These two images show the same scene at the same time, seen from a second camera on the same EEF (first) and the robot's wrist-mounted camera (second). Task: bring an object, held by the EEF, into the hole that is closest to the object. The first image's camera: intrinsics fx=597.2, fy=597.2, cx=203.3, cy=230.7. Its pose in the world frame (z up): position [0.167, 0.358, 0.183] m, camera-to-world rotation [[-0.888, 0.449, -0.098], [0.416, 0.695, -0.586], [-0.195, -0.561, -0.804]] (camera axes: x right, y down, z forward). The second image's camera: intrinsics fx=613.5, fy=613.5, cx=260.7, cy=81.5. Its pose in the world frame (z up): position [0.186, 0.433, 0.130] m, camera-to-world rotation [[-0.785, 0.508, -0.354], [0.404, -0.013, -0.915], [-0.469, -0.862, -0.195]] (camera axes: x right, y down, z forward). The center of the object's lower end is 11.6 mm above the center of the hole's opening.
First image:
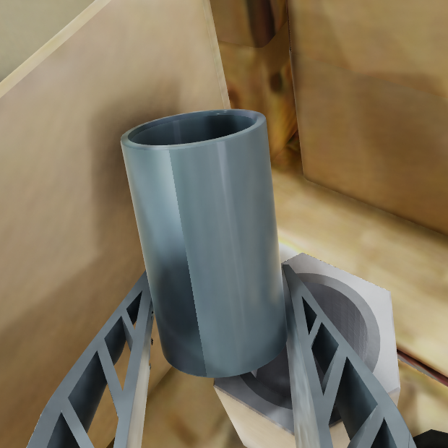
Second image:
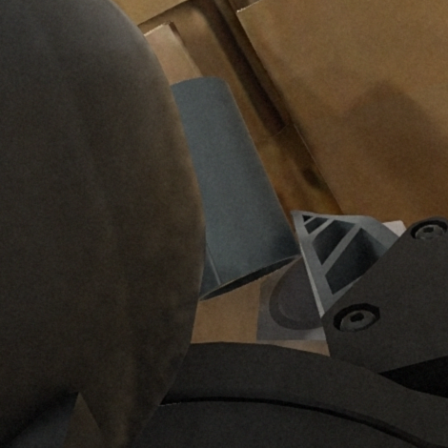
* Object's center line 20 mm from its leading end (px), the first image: [212, 258]
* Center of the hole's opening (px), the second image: [331, 277]
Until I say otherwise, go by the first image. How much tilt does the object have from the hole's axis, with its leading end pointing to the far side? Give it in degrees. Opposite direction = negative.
-31
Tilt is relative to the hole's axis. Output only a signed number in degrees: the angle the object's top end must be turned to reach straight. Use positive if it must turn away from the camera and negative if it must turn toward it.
-31
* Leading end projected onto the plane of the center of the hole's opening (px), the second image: [271, 317]
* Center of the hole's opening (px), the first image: [303, 337]
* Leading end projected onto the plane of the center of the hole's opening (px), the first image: [232, 359]
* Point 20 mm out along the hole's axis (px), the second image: [294, 210]
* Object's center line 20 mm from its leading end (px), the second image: [217, 201]
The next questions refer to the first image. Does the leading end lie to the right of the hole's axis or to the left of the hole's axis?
Left
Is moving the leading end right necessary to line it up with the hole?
Yes
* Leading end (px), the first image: [224, 339]
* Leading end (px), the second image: [248, 279]
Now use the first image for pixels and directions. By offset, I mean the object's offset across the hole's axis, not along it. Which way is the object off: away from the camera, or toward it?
toward
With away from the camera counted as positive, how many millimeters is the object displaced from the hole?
-1.0 mm
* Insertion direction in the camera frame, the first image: [0.20, 0.56, 0.80]
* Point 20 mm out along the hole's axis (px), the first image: [297, 297]
